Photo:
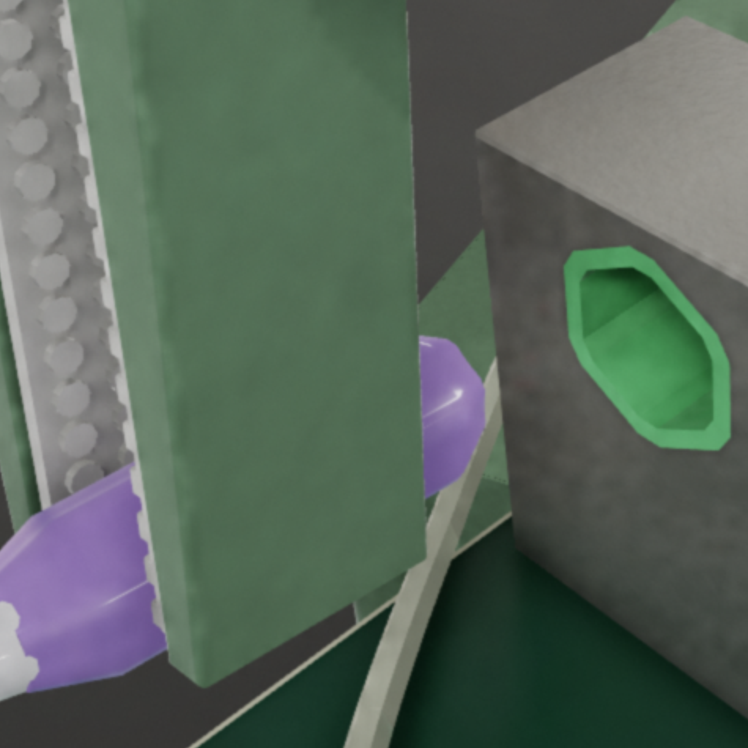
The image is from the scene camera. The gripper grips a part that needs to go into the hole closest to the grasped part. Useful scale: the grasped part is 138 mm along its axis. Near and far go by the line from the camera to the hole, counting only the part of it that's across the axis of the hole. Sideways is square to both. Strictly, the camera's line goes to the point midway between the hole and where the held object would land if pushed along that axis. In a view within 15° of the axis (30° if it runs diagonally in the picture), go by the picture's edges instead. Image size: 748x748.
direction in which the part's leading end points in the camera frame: [0.69, -0.32, 0.65]

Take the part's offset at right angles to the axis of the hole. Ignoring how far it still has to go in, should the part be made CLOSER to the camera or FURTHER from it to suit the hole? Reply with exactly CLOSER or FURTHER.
FURTHER

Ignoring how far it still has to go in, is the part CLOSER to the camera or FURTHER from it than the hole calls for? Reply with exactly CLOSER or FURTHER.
CLOSER
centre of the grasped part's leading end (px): [452, 385]
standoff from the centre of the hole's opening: 25 mm
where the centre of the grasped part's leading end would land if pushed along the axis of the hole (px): [633, 268]

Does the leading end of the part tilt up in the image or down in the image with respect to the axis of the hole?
down

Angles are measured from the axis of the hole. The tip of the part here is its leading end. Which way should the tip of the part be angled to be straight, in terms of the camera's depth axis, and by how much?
Toward the camera, 4°

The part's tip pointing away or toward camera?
away
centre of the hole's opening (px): [645, 349]
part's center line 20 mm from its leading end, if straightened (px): [285, 493]
